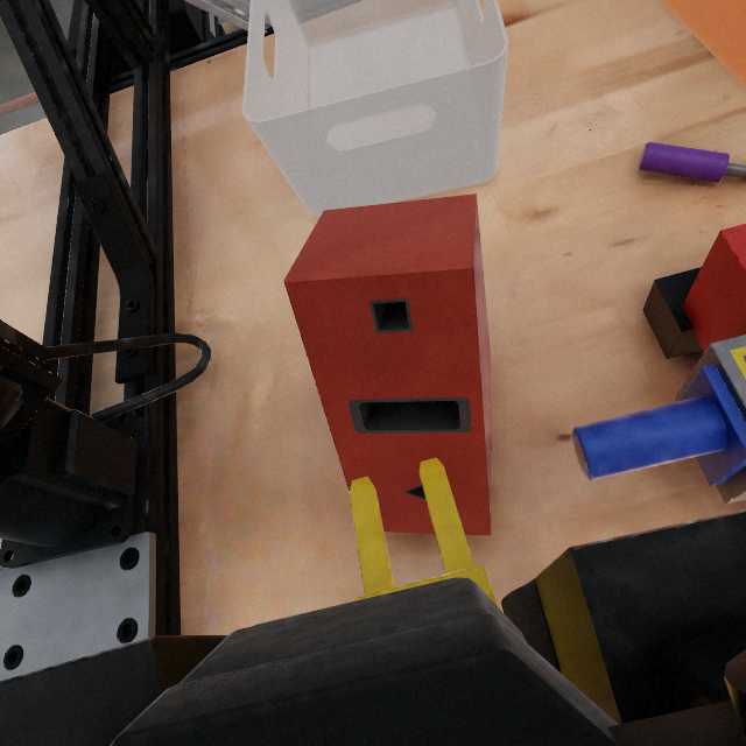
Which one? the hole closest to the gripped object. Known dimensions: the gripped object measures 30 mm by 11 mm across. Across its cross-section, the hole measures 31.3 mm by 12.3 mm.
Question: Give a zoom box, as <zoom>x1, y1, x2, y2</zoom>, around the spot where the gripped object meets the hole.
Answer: <zoom>240, 300, 590, 650</zoom>
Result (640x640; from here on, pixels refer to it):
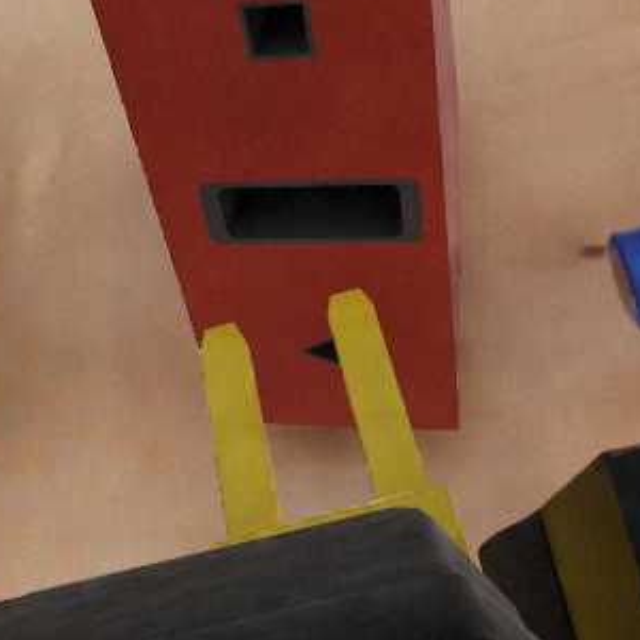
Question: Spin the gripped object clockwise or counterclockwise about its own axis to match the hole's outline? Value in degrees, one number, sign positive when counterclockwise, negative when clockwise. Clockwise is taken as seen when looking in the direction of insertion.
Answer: -3.2
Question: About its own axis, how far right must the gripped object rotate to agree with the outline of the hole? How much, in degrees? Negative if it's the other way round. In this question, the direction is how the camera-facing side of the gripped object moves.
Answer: 3.2
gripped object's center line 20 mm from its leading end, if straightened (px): [263, 426]
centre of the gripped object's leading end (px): [282, 310]
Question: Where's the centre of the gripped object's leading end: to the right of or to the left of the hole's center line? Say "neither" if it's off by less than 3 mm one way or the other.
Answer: neither
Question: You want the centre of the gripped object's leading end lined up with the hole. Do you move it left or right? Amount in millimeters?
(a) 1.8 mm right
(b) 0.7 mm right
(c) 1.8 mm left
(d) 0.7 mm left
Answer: a
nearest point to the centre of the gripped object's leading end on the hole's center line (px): [290, 336]
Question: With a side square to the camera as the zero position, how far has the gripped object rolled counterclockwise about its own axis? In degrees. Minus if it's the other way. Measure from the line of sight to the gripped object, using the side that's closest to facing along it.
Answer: 4.2
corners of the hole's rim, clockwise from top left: [215, 188], [398, 184], [404, 237], [228, 238]
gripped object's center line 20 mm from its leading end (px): [310, 433]
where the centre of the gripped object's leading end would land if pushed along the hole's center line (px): [303, 187]
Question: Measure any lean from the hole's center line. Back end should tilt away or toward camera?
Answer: toward
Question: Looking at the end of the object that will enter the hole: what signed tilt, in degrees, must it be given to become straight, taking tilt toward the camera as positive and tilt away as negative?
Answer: -3.8°
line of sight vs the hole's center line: 44.3°
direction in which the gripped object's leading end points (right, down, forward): [-0.16, -0.70, 0.70]
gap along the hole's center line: 27.3 mm
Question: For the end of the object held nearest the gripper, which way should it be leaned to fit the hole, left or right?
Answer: left
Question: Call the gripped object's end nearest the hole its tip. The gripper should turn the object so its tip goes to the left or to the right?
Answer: So the tip goes to the right.
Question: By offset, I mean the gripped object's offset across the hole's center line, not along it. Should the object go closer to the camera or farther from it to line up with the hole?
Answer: Farther
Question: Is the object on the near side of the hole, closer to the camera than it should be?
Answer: Yes
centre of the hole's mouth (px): [310, 212]
